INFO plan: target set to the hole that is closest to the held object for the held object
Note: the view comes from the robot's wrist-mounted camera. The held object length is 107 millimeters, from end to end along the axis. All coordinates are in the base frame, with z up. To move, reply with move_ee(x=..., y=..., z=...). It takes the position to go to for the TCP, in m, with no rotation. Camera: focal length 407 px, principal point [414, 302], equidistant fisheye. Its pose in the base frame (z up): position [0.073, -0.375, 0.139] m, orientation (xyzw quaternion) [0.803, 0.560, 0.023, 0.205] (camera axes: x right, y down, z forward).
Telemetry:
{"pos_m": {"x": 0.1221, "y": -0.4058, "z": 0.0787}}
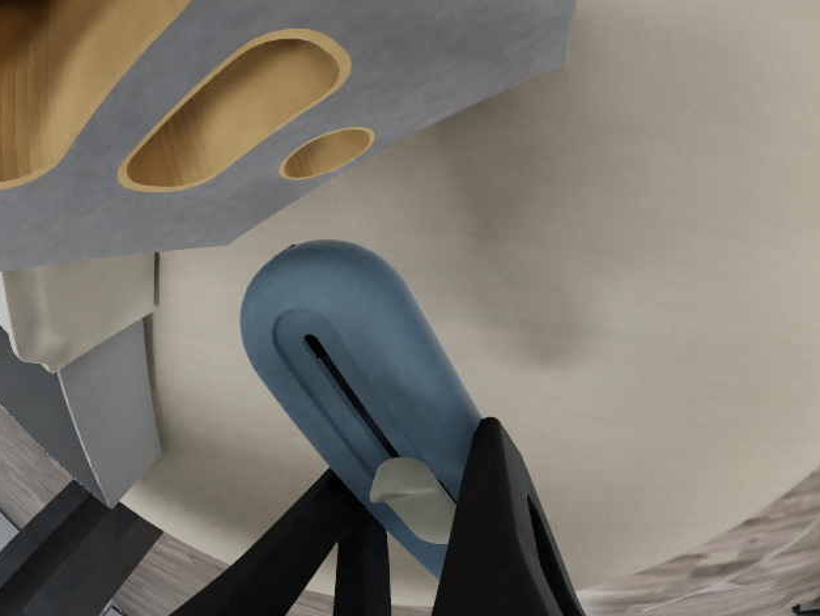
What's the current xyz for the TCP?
{"x": 0.1221, "y": -0.4058, "z": 0.0787}

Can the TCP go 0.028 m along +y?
move_ee(x=0.1221, y=-0.3778, z=0.0787)

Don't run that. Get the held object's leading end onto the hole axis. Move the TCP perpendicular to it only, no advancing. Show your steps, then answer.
Now at {"x": 0.1221, "y": -0.4058, "z": 0.0787}
Move by {"x": -0.0023, "y": 0.0050, "z": 0.0088}
x: 0.1221 - 0.0023 = 0.1198
y: -0.4058 + 0.0050 = -0.4008
z: 0.0787 + 0.0088 = 0.0875
=> move_ee(x=0.1198, y=-0.4008, z=0.0875)
